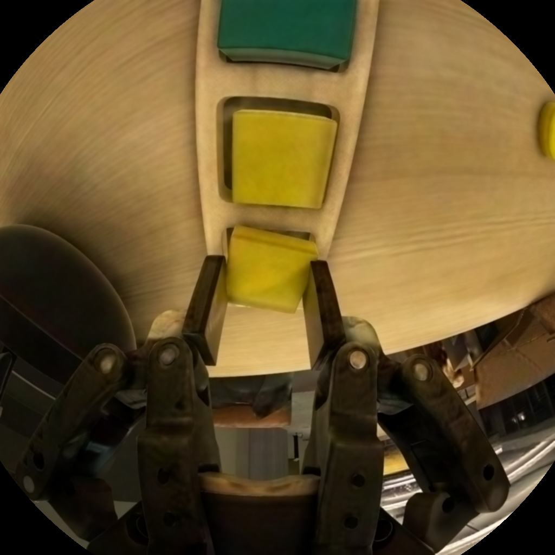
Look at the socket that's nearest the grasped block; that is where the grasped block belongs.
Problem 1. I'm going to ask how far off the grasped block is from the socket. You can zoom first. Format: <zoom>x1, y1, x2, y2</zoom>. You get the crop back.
<zoom>170, 150, 360, 340</zoom>
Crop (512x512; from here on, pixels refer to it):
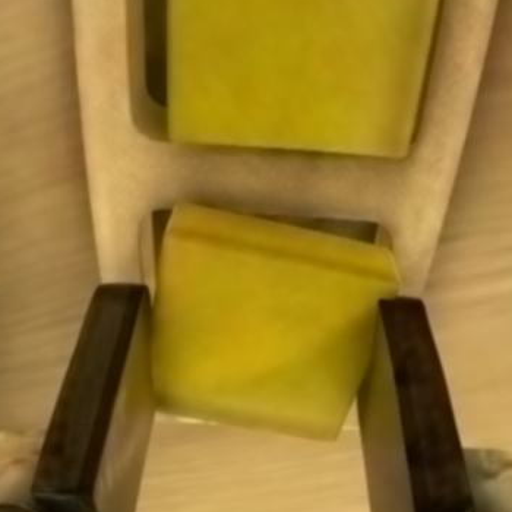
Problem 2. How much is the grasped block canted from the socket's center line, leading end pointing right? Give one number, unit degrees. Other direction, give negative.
1
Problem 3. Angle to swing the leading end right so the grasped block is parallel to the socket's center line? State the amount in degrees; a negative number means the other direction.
-1
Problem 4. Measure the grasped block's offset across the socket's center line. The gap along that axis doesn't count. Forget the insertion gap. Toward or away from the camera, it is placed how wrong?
Too much toward the camera
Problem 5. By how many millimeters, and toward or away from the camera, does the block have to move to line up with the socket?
5 mm away from the camera.
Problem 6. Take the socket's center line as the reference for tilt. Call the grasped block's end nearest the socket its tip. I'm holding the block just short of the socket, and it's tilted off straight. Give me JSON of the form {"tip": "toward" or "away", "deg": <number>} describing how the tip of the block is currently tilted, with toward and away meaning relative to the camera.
{"tip": "away", "deg": 7}
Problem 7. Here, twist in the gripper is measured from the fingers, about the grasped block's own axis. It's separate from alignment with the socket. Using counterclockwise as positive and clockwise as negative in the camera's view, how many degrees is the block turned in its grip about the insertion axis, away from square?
-11°
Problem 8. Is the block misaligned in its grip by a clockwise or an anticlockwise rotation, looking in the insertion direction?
Clockwise
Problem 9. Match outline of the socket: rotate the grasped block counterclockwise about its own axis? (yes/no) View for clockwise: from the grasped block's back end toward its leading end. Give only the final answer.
yes
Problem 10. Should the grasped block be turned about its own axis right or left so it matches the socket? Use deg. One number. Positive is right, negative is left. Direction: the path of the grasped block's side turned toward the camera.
-9
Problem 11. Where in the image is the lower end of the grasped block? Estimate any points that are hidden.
(262, 310)
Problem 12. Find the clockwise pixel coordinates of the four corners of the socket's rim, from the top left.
(135, 208), (397, 224), (357, 394), (152, 384)
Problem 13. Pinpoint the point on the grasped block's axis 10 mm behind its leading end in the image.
(260, 349)
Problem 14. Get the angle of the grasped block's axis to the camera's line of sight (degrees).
34°
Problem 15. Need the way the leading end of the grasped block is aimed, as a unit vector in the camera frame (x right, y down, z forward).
[-0.01, -0.60, 0.80]
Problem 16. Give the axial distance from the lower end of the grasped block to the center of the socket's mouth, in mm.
5 mm
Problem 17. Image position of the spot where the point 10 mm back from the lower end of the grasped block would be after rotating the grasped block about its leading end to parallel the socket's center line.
(260, 356)
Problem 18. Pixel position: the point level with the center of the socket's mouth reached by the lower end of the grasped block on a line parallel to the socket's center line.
(262, 290)
